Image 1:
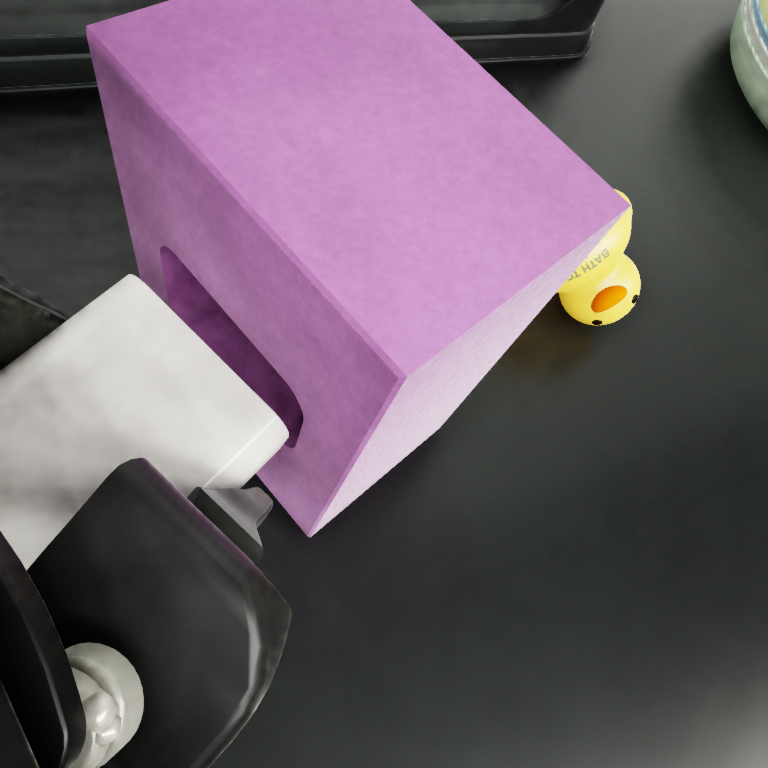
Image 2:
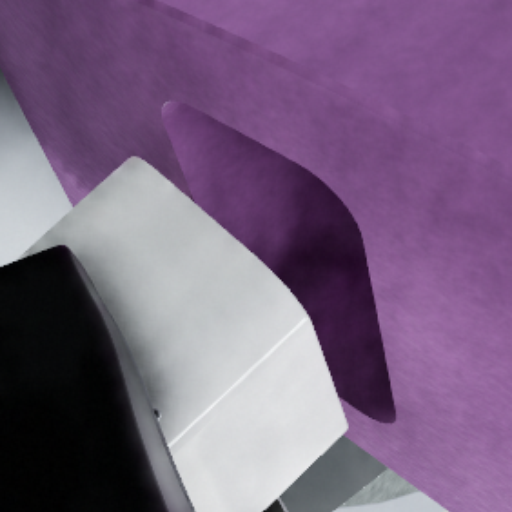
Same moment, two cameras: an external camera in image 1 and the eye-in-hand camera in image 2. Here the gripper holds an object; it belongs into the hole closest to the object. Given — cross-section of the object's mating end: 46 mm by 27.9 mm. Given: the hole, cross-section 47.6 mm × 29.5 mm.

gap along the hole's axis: 5 mm
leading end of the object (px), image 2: (251, 305)
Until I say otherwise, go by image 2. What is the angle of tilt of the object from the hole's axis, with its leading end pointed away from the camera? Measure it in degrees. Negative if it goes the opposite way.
-9
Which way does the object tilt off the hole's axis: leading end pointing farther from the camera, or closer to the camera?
closer
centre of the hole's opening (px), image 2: (286, 278)
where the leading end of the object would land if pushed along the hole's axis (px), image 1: (229, 354)
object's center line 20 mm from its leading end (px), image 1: (133, 431)
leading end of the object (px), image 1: (209, 367)
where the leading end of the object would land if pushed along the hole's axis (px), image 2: (282, 275)
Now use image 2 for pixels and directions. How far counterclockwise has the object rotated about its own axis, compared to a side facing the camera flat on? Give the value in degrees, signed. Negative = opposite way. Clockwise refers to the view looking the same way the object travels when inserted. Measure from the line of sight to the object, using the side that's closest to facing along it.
+25
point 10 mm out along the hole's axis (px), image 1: (189, 376)
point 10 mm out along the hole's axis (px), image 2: (227, 335)
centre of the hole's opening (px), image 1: (229, 352)
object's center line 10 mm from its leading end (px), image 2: (188, 365)
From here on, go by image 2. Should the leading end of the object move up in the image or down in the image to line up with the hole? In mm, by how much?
1 mm down
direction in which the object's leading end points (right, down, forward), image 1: [0.65, -0.66, 0.38]
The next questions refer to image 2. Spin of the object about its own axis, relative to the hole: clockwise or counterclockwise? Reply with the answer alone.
clockwise
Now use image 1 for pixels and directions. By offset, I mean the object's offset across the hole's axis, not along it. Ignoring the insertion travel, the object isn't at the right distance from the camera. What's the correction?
Bring it closer to the camera.
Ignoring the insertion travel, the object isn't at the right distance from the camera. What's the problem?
It's too far from the camera.
